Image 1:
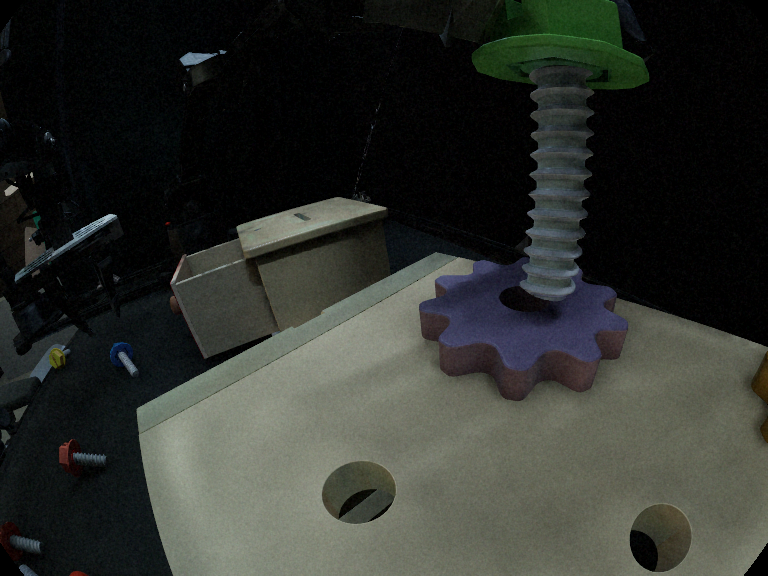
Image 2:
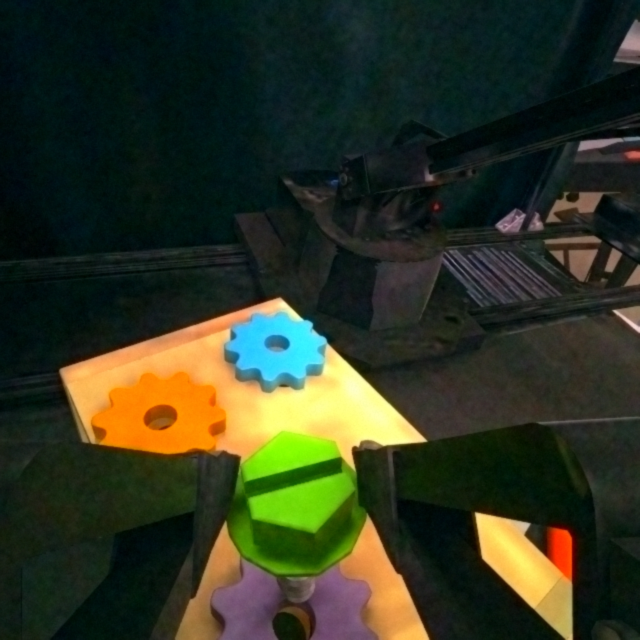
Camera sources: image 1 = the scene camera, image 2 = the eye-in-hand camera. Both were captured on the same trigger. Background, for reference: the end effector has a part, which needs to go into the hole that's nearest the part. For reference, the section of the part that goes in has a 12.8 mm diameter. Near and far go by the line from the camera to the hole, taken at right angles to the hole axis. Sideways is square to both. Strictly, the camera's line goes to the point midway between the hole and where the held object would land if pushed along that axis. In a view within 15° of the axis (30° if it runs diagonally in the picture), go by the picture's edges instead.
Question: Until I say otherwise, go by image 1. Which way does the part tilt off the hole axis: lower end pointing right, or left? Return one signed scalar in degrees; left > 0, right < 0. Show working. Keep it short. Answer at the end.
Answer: Lower end at [542, 292]
50 mm back along its center line: [556, 55]
If it were straight, that would be at [536, 51]
The difference has a component of 20.0 px right
At about 5.11 px/mm, that's 20.0 / 5.11 = 3.9 mm
Its top leans asin(3.9 / 50) = 4° that way, so its lower end points left
Final answer: 4
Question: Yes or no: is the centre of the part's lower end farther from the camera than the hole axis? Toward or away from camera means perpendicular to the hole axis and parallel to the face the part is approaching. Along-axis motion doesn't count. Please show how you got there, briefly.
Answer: Image 1: lower end at [542, 292], hole at [525, 297]
Image 2: lower end at [297, 583], hole at [294, 620]
Let g be the gap along the axis, d the offset away from image 1's camera, and s the offset to the right in image 1
s ≈ 4.2 mm
In image 1 it looks 1.5 mm out along the axis: 0.87 g + 0.49 d - 0.01 s = 1.5
In image 2 it looks 9.5 mm out along the axis: 0.31 g - 0.91 d + 0.28 s = 9.5
Solving: g = 5.8 mm, d = -7.2 mm
Final answer: no
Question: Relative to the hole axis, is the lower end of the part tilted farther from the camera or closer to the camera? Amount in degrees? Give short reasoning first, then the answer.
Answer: Lower end at [542, 292]
50 mm back along its center line: [556, 55]
If it were straight, that would be at [536, 51]
The difference has a component of 2.5 px farther from the camera
At about 1.15 px/mm, that's 2.5 / 1.15 = 2.2 mm
Its top leans asin(2.2 / 50) = 3° that way, so its lower end points closer to the camera
Final answer: 3 degrees closer
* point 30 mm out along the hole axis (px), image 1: [527, 176]
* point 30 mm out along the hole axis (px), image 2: [304, 580]
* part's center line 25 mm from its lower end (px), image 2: [298, 546]
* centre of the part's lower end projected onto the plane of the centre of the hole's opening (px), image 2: [295, 591]
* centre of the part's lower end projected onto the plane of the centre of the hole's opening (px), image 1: [540, 314]
